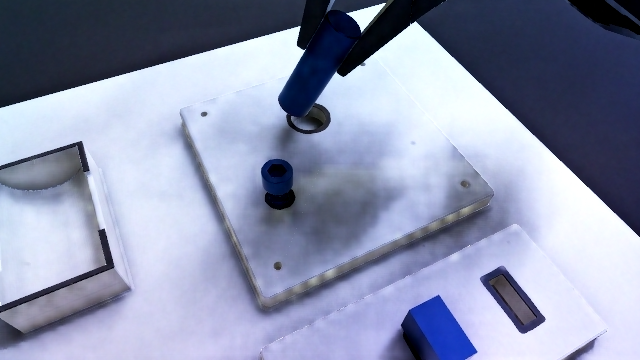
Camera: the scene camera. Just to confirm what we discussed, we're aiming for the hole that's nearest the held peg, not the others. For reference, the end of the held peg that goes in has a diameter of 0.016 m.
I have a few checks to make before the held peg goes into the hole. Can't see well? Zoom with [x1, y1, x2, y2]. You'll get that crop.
[180, 0, 380, 200]
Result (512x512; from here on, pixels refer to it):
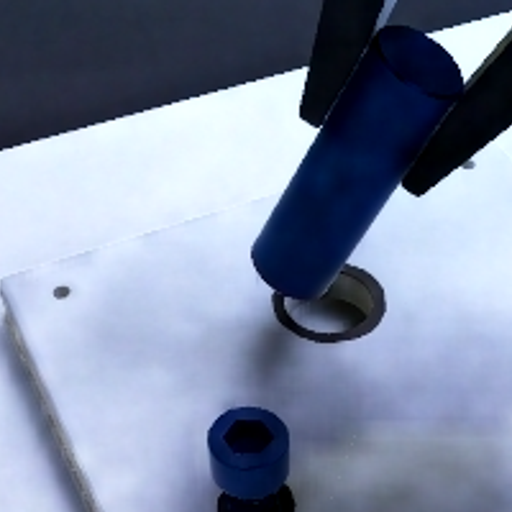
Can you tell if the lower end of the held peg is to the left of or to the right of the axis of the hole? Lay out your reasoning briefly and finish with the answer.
Leading end at (289, 267), hole at (328, 300)
Gap along the axis ≈ 9.4 mm
Pushed straight in, it lands at (290, 303)
Its miss has a component of 38.1 px to the left
Scale that way ≈ 5.2 px/mm
Offset = 38.1 / 5.2 = 7.3 mm
Final answer: Left
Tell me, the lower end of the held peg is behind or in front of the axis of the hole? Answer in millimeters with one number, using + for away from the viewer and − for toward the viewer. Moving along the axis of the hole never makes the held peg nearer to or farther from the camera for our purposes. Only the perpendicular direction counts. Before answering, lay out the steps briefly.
Leading end at (289, 267), hole at (328, 300)
Gap along the axis ≈ 9.4 mm
Pushed straight in, it lands at (290, 303)
Its miss has a component of 3.1 px toward the viewer
Scale that way ≈ 3.76 px/mm
Offset = 3.1 / 3.76 = 0.8 mm
Final answer: -0.8
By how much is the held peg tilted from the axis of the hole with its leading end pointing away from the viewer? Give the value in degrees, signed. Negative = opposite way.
1
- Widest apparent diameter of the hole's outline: 88 px
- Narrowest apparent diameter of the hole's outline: 64 px
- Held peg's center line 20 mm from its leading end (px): (337, 193)
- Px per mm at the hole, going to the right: 5.2
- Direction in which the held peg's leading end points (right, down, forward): [-0.46, 0.53, 0.72]
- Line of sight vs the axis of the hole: 44°
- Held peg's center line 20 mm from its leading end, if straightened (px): (287, 182)
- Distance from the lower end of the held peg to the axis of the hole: 7.4 mm
